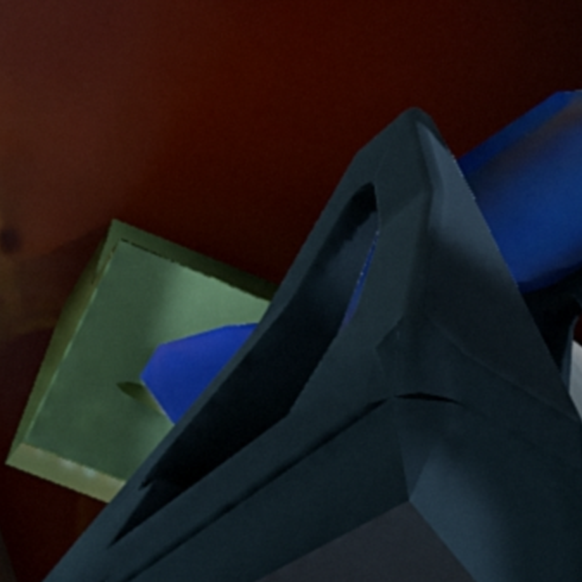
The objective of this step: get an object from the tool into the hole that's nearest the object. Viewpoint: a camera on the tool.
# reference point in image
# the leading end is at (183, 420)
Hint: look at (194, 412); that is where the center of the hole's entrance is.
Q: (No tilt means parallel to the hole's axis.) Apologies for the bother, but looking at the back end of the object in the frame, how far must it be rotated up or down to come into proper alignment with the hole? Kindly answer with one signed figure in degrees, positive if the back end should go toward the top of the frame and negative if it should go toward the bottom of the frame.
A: -12.4°

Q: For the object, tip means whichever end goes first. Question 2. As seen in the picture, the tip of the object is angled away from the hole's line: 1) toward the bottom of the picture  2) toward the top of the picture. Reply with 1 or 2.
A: 1

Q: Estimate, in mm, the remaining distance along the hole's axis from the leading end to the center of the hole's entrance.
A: Hard to tell when looking along the axis: roughly 17 to 44 mm. A side view would settle it.

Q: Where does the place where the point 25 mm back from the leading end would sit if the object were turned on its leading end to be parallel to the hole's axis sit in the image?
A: (212, 404)

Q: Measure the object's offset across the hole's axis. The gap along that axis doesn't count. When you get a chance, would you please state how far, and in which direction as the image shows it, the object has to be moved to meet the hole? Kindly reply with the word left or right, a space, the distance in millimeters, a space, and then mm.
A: right 7 mm

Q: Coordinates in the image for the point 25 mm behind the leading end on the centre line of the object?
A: (257, 375)

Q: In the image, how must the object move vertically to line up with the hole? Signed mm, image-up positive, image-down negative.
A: +5 mm

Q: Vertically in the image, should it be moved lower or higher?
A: Higher

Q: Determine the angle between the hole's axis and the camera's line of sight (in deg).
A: 12.7

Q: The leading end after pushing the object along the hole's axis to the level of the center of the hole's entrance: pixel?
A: (160, 433)

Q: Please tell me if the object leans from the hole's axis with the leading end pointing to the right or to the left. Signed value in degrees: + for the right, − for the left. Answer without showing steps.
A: -18.6

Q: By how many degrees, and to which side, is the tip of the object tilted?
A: 18.6° to the left
